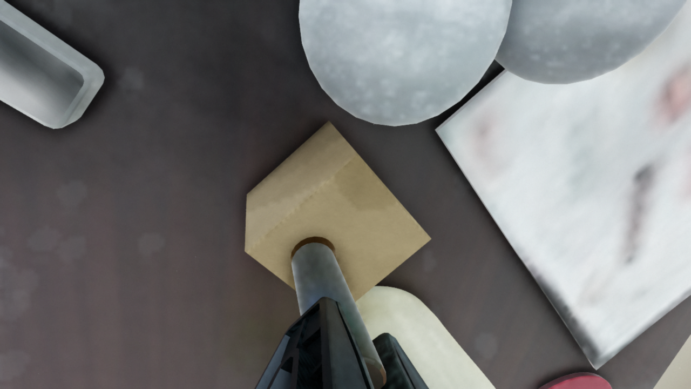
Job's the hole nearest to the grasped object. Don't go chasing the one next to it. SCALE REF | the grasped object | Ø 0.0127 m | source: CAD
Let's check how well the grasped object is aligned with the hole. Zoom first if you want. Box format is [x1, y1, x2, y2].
[250, 200, 360, 310]
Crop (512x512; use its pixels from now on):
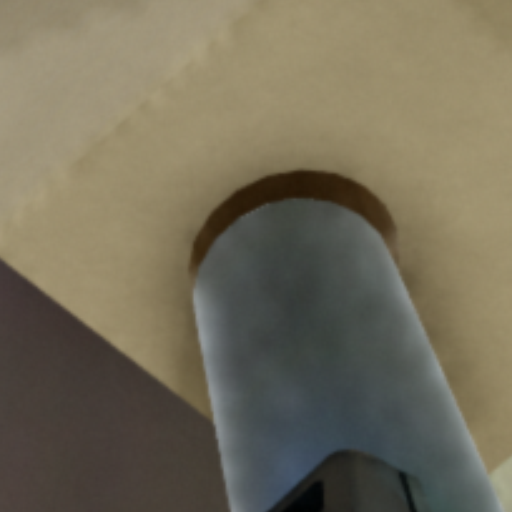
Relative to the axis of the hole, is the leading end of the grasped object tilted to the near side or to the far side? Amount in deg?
7° to the far side
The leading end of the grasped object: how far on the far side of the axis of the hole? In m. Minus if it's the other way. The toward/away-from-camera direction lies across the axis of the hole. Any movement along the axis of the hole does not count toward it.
-0.0003
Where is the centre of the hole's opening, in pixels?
(295, 262)
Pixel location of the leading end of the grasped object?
(294, 286)
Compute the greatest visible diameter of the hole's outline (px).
213
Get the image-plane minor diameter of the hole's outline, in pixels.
175
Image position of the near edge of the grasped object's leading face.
(269, 197)
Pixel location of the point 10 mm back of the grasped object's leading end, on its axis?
(318, 365)
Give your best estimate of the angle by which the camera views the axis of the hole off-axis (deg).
35
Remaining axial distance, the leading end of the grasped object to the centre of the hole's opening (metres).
0.0029 m
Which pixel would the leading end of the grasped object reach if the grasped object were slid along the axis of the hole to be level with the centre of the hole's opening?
(287, 261)
